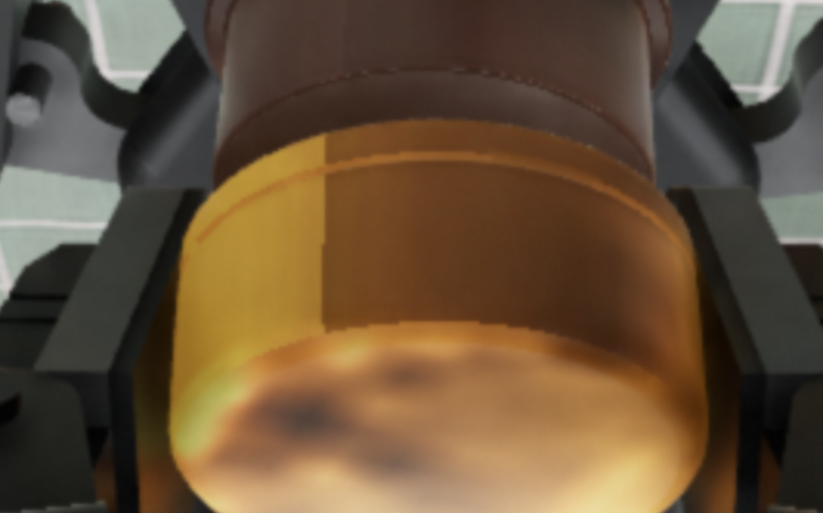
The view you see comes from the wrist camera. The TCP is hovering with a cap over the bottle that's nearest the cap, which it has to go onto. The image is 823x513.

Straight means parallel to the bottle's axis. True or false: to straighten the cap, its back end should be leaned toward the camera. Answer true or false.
false

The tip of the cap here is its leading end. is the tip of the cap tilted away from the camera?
yes

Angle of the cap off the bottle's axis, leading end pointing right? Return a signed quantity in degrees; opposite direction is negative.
-1

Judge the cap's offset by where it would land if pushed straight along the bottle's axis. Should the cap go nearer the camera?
Yes

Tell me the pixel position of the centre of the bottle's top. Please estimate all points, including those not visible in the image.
(432, 200)

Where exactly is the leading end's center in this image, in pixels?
(436, 274)

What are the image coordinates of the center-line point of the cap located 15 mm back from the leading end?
(437, 448)

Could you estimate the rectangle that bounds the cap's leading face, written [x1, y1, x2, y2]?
[180, 117, 693, 401]

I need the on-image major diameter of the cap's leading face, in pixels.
513 px

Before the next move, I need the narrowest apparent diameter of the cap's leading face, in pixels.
283 px

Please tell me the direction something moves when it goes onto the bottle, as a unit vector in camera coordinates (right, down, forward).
[0.03, -0.80, 0.60]

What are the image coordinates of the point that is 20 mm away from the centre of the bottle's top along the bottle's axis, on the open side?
(428, 436)

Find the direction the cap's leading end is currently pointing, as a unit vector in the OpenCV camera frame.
[0.02, -0.77, 0.63]

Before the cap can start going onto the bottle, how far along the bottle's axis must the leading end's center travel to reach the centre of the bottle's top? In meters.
0.0047 m

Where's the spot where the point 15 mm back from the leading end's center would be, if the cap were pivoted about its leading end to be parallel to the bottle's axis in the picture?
(433, 452)

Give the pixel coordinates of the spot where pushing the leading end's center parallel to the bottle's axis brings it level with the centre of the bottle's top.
(436, 222)

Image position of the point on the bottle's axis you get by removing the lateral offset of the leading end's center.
(431, 253)
